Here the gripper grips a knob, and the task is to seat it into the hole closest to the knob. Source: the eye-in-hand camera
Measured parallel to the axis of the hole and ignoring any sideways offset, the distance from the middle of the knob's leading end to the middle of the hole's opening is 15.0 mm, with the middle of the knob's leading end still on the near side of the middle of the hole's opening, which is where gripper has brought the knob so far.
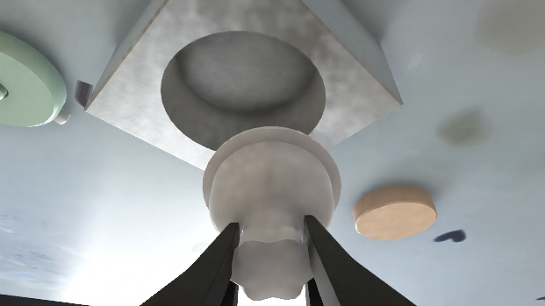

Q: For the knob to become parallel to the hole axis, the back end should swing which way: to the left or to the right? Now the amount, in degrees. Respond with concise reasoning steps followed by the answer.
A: Leading end at [271, 187]
30 mm back along its center line: [271, 241]
If it were straight, that would be at [272, 262]
The difference has a component of 2.4 px to the left
At about 3.1 px/mm, that's 2.4 / 3.1 = 0.8 mm
Its back end leans asin(0.8 / 30) = 2° that way, so its leading end points to the right
Answer: right, 2°

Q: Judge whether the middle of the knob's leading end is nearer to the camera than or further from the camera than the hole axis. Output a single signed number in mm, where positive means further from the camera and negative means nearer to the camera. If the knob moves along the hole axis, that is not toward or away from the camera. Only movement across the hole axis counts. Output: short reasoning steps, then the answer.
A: Leading end at [271, 187], hole at [244, 104]
Gap along the axis ≈ 15.0 mm
Pushed straight in, it lands at [271, 157]
Its miss has a component of 51.3 px further from the camera
Scale that way ≈ 1.77 px/mm
Offset = 51.3 / 1.77 = 29.0 mm
Answer: 29.0

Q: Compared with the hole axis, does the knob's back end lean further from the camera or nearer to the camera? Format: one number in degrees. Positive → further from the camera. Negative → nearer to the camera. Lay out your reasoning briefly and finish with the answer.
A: If it were straight, the knob would be seen about 56° from end-on
It's seen about 34° from end-on
Its back end leans 56 - 34 = 22° nearer to the camera, so its leading end points further from the camera
Answer: -22
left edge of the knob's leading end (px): [204, 184]
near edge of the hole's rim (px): [243, 30]
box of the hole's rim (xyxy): [160, 30, 325, 156]
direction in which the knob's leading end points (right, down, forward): [-0.01, -0.46, 0.89]
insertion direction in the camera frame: [-0.01, -0.76, 0.65]
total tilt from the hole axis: 22°
